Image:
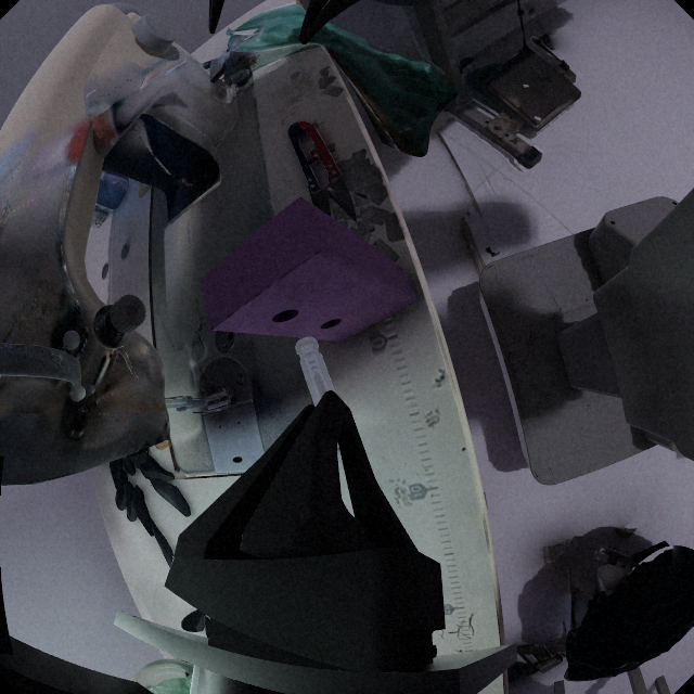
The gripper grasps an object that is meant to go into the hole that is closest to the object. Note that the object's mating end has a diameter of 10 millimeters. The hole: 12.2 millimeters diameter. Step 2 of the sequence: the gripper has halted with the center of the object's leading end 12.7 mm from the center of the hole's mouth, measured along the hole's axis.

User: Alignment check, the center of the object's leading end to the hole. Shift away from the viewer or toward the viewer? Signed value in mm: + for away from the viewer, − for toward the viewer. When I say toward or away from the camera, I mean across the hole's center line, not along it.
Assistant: -1.7
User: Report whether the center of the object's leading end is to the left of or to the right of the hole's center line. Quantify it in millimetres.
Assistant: 4.6 mm right
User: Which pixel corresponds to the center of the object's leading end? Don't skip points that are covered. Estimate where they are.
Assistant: [304, 340]
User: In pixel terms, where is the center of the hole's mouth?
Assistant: [285, 316]
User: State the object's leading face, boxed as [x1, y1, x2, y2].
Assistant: [294, 335, 314, 344]
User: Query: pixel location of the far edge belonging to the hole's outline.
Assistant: [287, 320]
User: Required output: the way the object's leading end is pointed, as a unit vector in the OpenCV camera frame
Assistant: [-0.34, -0.91, 0.22]
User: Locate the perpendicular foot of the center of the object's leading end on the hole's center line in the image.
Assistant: [294, 342]
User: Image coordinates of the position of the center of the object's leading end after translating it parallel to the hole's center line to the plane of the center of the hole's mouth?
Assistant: [295, 314]
